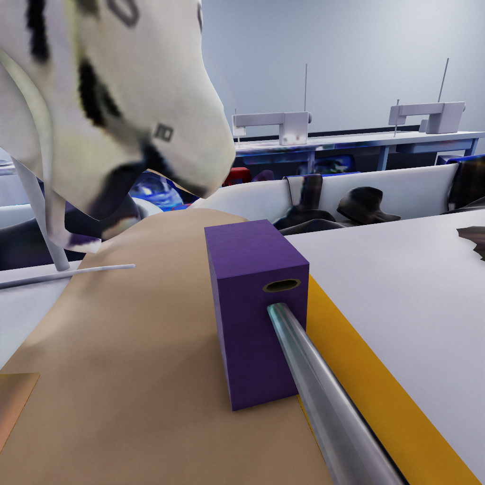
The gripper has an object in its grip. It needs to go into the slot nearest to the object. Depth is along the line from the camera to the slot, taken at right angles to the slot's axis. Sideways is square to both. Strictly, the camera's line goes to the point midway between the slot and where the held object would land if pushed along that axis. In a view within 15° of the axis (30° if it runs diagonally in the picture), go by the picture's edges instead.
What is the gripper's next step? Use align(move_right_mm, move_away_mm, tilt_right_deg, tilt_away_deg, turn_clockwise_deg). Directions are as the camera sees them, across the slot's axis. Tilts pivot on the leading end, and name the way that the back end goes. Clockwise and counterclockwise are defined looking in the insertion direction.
align(5.7, -4.9, 1, 0, 0)
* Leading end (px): (275, 304)
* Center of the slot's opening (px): (282, 285)
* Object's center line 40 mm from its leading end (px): (328, 404)
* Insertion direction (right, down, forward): [-0.22, -0.39, 0.89]
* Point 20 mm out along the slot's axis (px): (304, 320)
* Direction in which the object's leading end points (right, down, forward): [-0.21, -0.39, 0.90]
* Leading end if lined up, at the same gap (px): (283, 288)
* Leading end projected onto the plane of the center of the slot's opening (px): (274, 301)
